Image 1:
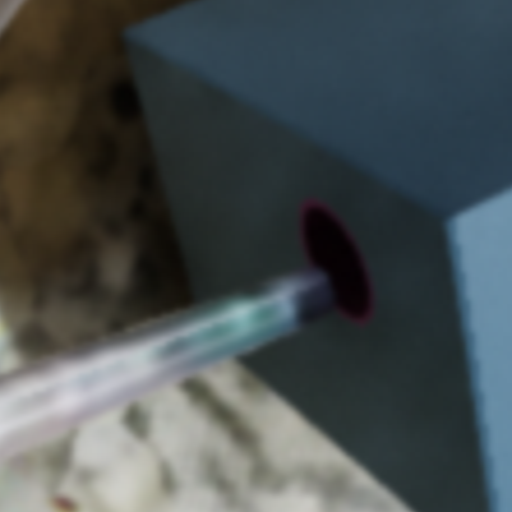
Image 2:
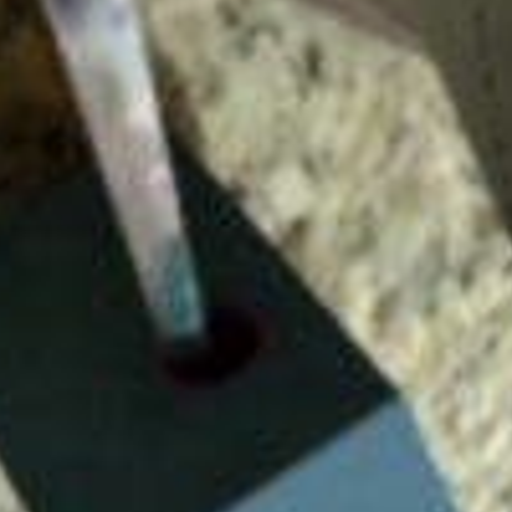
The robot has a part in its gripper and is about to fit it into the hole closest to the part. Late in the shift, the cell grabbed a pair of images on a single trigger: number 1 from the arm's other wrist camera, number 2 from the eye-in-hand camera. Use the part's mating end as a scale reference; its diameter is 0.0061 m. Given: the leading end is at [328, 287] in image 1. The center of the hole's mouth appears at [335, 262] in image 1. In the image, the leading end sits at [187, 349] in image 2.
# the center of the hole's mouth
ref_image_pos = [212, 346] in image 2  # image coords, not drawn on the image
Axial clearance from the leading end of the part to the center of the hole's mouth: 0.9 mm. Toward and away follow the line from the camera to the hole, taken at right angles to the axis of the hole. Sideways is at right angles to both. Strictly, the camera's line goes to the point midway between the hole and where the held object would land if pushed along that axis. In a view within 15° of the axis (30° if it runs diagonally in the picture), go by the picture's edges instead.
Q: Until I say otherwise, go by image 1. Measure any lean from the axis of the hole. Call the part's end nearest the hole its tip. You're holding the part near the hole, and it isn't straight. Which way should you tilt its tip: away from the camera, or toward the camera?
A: toward
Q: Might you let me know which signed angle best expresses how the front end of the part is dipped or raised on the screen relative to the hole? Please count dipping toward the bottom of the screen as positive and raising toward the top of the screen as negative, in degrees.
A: +3°
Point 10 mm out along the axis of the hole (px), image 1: [238, 309]
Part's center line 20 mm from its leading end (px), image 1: [136, 363]
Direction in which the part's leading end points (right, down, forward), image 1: [0.88, -0.34, 0.32]
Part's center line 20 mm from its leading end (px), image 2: [148, 220]
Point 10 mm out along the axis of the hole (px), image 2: [178, 285]
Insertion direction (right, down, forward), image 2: [0.30, 0.64, 0.71]
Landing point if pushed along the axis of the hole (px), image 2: [190, 355]
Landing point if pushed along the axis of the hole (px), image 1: [336, 282]
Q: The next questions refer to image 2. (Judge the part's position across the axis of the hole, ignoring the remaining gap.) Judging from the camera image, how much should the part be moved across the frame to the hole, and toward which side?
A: 2.4 mm toward the right
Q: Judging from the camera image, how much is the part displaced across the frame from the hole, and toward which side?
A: 2.4 mm toward the left
